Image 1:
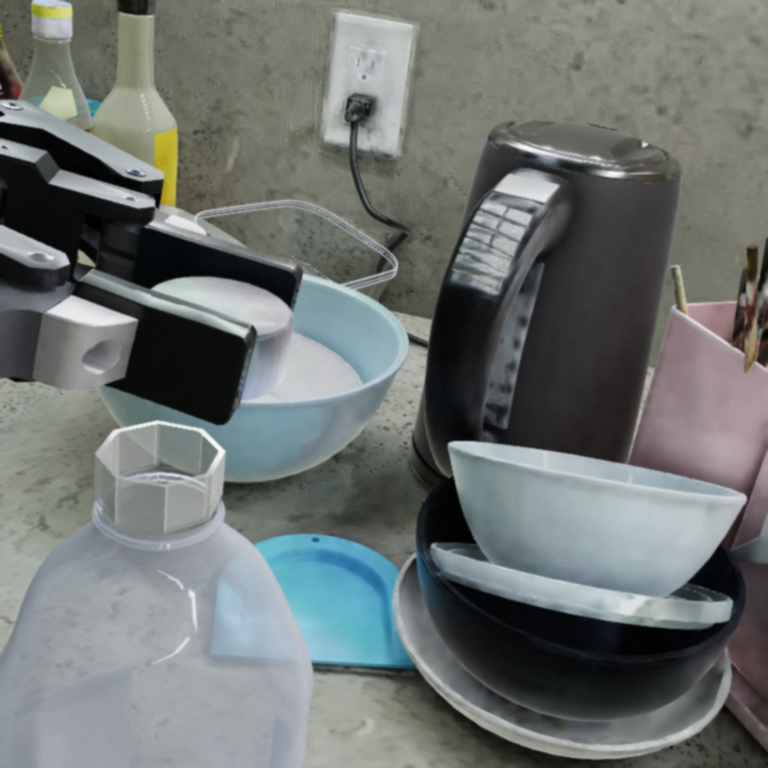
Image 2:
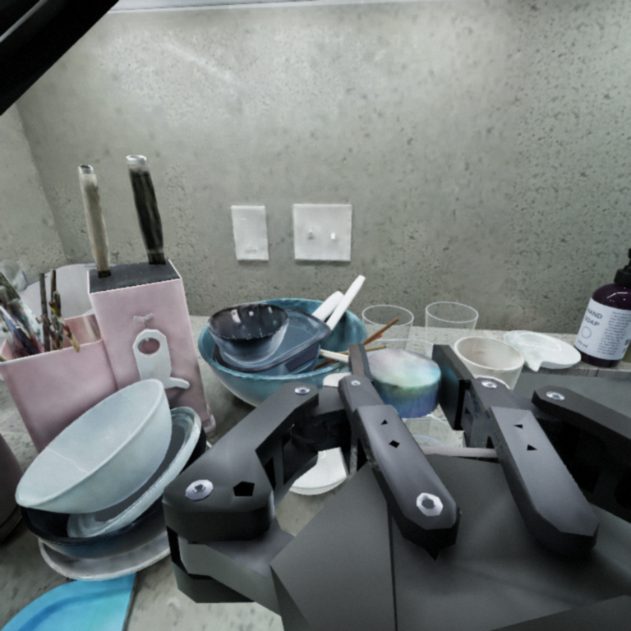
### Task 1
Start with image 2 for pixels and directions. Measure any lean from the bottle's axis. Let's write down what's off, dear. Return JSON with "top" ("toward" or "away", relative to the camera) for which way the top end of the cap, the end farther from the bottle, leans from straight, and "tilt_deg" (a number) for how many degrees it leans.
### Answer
{"top": "away", "tilt_deg": 3}
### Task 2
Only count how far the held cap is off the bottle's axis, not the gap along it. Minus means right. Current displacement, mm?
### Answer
14.5 mm
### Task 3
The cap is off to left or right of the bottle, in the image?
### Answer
Left
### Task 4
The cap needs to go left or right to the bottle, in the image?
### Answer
Right
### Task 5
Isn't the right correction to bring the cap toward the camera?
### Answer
Yes
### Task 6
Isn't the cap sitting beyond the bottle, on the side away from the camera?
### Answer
Yes
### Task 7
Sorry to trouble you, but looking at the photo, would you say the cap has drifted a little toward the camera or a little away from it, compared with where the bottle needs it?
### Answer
away
